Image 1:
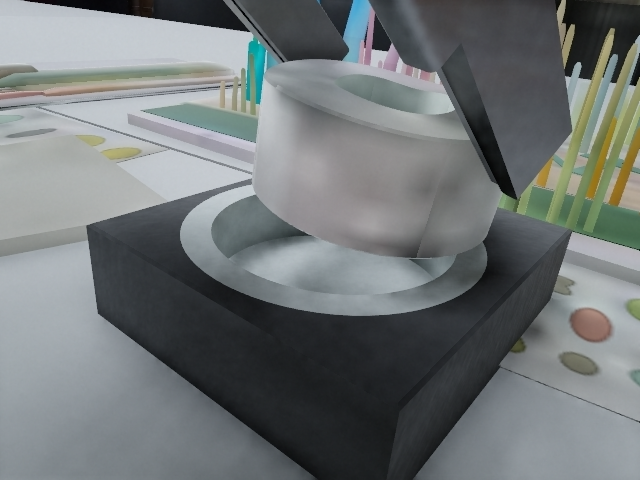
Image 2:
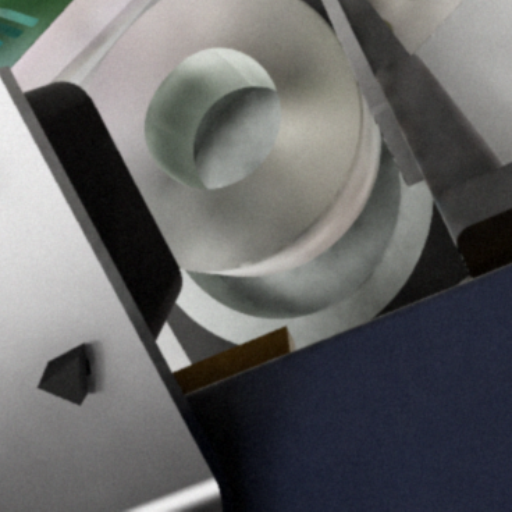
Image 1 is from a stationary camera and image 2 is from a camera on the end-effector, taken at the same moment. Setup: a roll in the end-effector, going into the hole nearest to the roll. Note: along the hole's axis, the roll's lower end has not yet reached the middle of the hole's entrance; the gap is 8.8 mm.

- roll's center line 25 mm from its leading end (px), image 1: (391, 107)
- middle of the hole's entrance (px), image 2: (272, 187)
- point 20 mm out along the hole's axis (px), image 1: (341, 160)
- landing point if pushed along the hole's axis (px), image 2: (263, 149)
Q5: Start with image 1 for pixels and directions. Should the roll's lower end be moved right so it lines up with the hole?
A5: no
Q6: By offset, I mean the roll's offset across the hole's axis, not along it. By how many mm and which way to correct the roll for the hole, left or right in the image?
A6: 8.7 mm left
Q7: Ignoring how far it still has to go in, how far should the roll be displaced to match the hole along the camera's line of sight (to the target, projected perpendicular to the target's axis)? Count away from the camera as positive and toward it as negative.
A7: -6.0 mm
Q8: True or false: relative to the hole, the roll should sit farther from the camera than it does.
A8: False
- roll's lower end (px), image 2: (251, 145)
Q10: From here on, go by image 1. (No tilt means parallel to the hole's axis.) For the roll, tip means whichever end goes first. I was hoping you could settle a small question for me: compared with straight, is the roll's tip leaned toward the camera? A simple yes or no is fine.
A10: No
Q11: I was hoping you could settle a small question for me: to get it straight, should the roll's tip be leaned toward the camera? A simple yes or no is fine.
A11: Yes
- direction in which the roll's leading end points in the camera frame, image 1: [-0.17, 0.86, 0.48]
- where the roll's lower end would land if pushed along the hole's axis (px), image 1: (366, 225)
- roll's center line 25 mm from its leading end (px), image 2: (217, 121)
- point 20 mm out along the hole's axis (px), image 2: (243, 181)
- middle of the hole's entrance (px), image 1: (334, 230)
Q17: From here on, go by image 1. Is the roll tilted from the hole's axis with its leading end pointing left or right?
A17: left
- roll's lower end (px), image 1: (370, 196)
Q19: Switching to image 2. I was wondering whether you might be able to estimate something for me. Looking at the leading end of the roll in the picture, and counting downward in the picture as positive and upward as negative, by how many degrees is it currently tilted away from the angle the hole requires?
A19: +5°
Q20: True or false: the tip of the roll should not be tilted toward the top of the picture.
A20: False
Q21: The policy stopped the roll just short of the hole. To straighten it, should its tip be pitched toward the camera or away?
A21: Its tip should be pitched toward the camera.
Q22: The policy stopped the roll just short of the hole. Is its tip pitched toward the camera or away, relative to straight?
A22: Its tip is pitched away from the camera.
